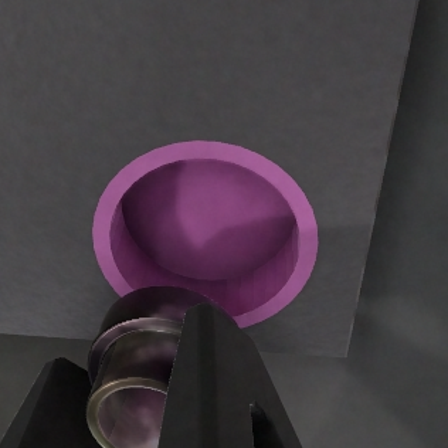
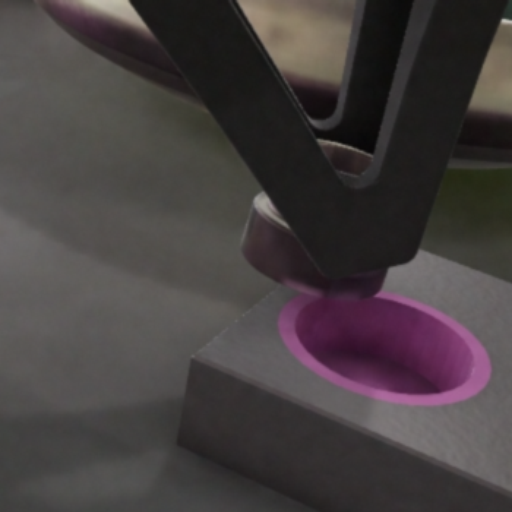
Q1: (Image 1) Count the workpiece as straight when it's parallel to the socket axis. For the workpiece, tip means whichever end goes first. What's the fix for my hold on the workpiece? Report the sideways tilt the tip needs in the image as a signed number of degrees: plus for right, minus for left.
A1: -6°

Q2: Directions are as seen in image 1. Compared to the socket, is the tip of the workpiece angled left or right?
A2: Right.

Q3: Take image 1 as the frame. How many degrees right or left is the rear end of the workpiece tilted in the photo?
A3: 6° left.

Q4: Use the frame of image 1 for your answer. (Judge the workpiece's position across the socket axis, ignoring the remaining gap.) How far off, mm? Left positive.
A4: 2 mm

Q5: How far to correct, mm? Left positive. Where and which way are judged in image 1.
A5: -2 mm

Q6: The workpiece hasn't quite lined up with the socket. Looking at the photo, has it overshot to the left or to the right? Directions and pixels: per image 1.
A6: It has overshot to the left.

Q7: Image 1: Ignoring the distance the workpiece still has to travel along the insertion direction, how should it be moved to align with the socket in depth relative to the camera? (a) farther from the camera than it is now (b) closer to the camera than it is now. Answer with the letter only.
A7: b

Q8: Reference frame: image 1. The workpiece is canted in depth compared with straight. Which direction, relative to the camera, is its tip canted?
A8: Away from the camera

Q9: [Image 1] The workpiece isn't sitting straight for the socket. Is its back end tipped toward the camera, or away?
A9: Toward

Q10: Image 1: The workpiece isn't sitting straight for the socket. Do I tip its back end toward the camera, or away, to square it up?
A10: Away
